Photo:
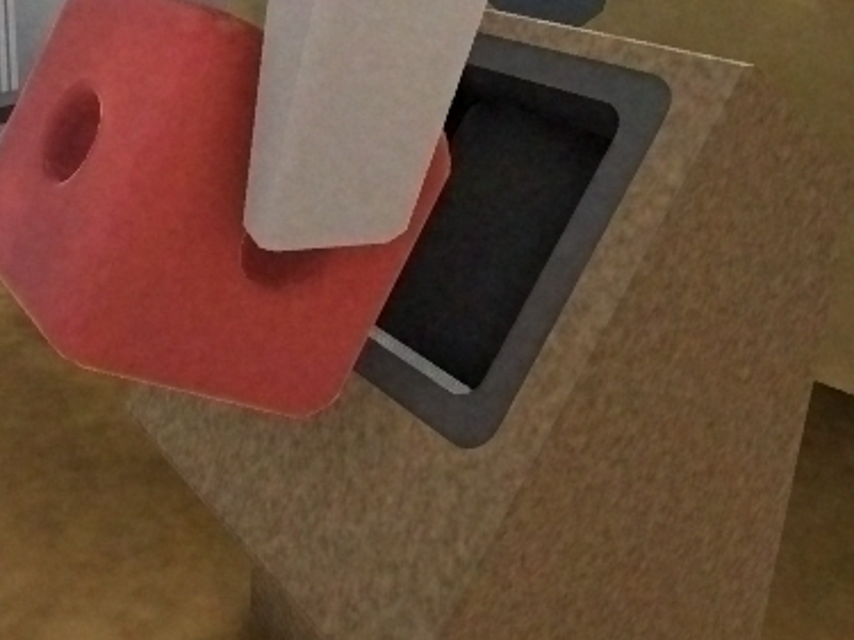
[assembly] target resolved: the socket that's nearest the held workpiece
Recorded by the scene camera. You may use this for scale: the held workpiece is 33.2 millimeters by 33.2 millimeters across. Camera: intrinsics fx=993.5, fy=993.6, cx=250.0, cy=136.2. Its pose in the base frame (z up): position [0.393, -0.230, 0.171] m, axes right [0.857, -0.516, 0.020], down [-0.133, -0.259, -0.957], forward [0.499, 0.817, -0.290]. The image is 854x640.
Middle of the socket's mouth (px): (437,203)
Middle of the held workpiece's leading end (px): (312,231)
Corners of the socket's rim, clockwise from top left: (411,47), (629,108), (470,405), (284,278)
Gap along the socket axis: 16.0 mm
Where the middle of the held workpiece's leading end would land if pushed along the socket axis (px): (398,277)

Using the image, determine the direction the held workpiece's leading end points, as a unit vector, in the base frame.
[0.88, 0.01, -0.48]

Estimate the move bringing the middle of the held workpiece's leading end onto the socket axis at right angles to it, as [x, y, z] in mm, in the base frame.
[5.7, 0.3, 8.7]

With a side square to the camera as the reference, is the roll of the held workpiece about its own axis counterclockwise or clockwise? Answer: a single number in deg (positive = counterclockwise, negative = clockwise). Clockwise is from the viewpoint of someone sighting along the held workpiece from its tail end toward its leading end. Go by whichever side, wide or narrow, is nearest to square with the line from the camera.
-7

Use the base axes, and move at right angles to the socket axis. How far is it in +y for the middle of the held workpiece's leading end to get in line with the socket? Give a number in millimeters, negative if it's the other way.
0.3

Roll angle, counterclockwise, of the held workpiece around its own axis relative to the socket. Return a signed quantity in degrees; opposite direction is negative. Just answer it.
-2

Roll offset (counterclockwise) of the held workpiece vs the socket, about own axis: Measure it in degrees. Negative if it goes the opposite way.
-2

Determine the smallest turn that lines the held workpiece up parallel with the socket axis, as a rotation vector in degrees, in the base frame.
[0, 5, -1]

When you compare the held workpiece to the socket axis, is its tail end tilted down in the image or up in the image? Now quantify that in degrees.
Down, 5°

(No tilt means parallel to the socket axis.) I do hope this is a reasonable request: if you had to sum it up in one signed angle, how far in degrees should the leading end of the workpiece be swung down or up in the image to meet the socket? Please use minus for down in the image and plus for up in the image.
-5°
